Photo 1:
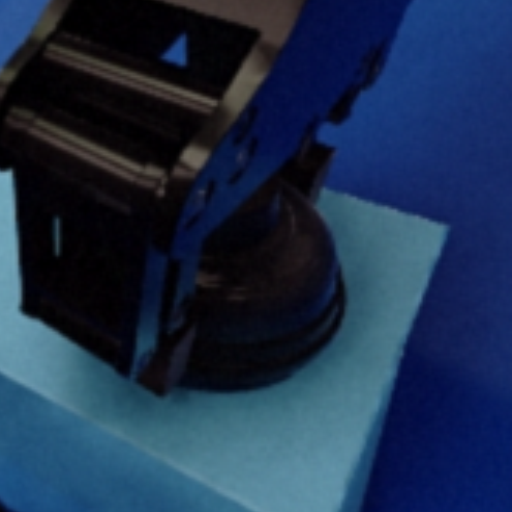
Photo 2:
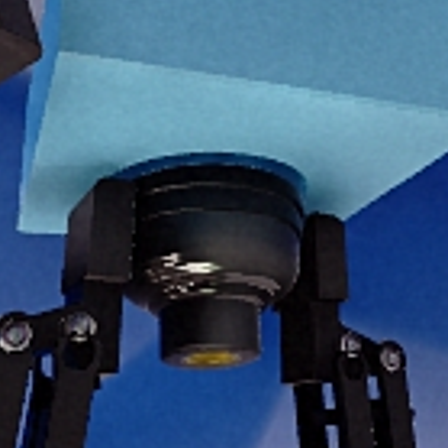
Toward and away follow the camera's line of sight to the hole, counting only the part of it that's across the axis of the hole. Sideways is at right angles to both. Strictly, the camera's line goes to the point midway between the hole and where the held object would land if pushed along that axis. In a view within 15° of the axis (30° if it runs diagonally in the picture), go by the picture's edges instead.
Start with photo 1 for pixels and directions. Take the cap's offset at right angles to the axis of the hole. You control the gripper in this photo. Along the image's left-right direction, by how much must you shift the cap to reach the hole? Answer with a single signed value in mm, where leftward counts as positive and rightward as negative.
+2.8 mm

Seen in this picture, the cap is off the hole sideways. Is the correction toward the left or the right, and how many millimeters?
Toward the left, 2.8 mm

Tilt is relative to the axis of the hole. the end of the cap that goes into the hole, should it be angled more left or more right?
left

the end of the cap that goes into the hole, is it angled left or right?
right
